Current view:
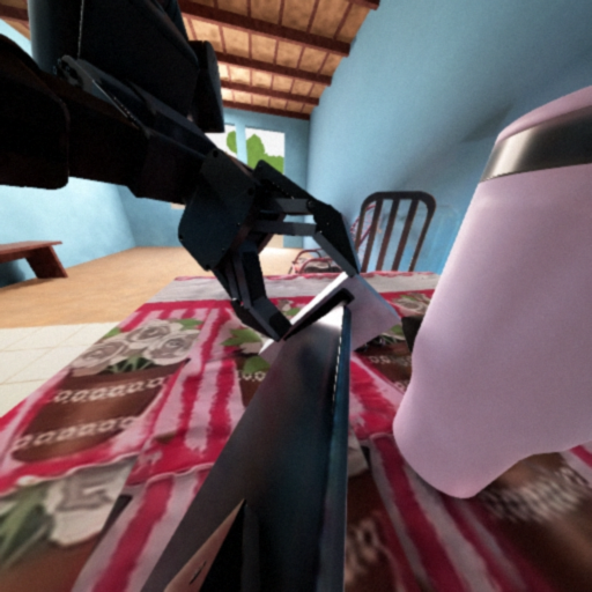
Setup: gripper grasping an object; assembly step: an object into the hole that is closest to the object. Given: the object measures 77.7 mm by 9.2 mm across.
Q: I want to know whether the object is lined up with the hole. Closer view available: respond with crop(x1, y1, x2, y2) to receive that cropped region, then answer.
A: crop(80, 252, 420, 592)
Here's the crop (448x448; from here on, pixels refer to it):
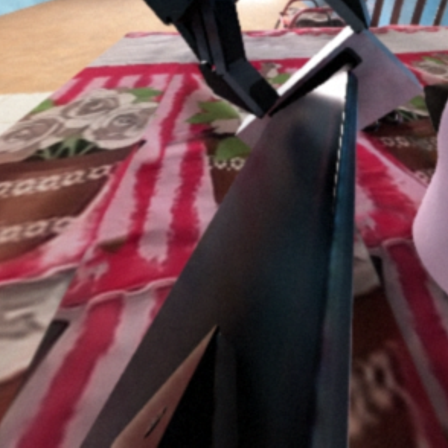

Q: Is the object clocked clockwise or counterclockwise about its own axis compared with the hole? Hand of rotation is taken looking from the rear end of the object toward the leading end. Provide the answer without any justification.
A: clockwise

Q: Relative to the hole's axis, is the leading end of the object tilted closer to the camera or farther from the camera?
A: farther
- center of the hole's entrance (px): (310, 91)
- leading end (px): (310, 97)
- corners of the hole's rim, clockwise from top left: (269, 113), (344, 49), (360, 64), (282, 124)
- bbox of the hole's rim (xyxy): [269, 49, 360, 124]
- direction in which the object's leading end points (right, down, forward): [0.29, -0.36, 0.88]
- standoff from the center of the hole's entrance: 5.2 mm
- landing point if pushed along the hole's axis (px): (312, 93)
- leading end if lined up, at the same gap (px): (309, 94)
